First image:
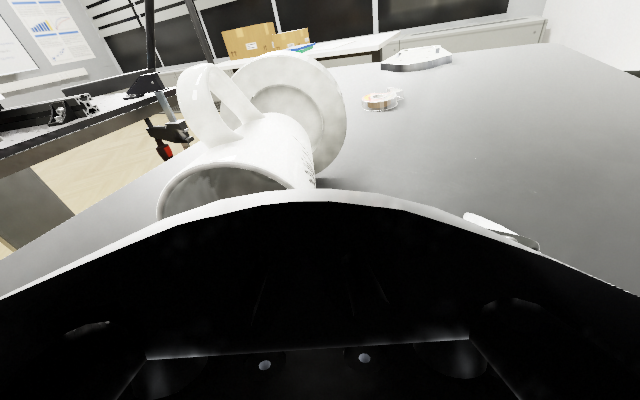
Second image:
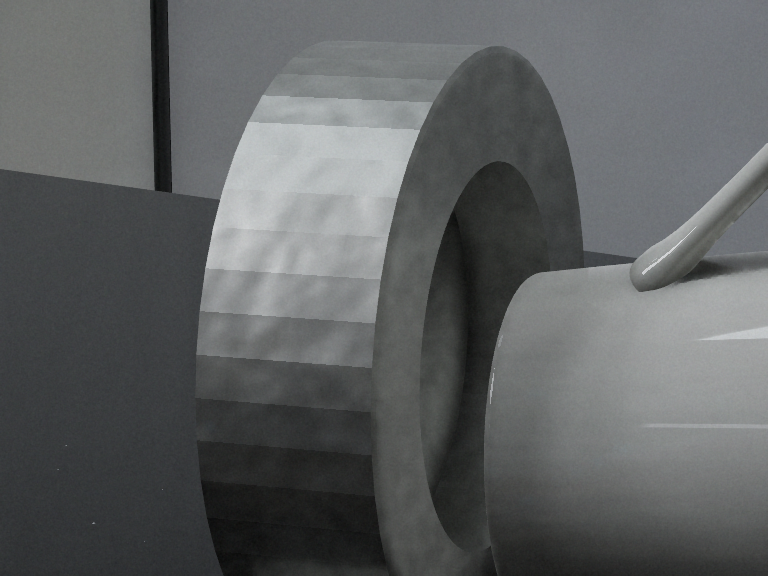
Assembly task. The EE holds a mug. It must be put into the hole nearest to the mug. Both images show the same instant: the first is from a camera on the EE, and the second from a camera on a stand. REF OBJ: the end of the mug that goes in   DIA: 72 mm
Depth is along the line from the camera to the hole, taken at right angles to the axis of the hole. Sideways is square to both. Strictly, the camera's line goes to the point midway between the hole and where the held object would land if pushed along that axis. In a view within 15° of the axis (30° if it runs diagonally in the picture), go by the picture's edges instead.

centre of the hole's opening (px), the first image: (283, 127)
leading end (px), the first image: (275, 149)
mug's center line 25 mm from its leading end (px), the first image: (271, 159)
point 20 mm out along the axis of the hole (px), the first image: (280, 134)
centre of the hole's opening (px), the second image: (489, 356)
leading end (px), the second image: (538, 451)
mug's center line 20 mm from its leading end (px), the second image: (638, 452)
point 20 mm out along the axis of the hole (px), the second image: (587, 363)
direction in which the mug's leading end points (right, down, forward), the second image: [-0.94, 0.01, 0.34]
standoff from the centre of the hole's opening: 13.4 mm
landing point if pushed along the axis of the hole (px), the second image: (472, 445)
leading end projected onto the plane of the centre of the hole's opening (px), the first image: (277, 143)
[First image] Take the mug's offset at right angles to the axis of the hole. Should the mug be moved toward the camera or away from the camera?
toward the camera
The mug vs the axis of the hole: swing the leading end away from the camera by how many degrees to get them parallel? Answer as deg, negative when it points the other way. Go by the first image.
-4
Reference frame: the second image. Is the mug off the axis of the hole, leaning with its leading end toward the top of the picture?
no
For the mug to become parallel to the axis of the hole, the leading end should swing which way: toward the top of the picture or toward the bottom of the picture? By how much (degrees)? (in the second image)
up, 4°
